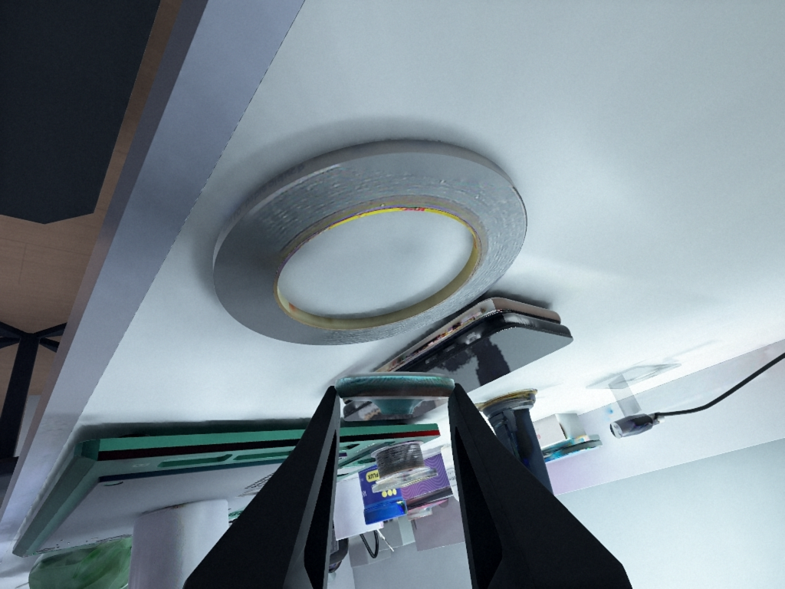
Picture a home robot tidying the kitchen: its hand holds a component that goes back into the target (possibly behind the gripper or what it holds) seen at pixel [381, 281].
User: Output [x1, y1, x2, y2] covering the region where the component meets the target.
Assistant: [150, 150, 530, 530]
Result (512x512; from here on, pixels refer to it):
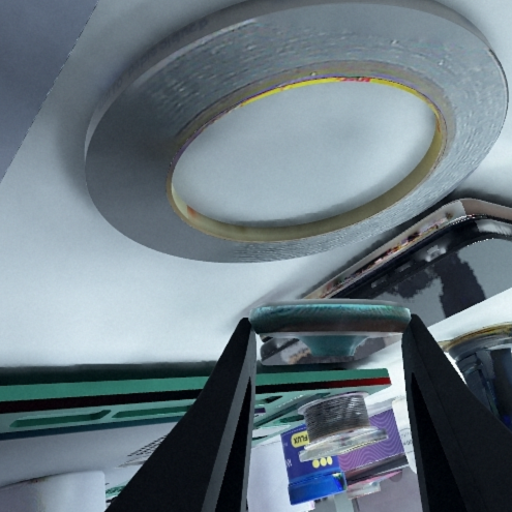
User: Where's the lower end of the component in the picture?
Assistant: [329, 303]
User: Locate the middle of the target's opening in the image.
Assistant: [311, 176]
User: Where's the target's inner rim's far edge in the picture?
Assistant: [325, 233]
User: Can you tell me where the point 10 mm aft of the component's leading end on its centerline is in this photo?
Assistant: [329, 341]
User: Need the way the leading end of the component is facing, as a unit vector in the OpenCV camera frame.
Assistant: [-0.01, -0.96, 0.28]
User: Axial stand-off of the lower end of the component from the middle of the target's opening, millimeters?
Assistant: 35.2 mm
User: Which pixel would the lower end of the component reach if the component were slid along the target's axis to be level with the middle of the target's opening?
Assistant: [302, 195]
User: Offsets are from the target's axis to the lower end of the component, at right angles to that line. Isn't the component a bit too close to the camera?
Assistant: No
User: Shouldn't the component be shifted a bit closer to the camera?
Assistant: Yes
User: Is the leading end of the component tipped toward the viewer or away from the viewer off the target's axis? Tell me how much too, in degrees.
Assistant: Toward, 12.9 degrees
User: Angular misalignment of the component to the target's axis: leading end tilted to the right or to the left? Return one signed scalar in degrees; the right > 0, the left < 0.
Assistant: 14.1
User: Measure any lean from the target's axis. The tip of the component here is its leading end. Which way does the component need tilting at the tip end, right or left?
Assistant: Left
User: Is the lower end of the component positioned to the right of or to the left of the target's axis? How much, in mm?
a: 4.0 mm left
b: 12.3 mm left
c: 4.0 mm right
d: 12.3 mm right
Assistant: a
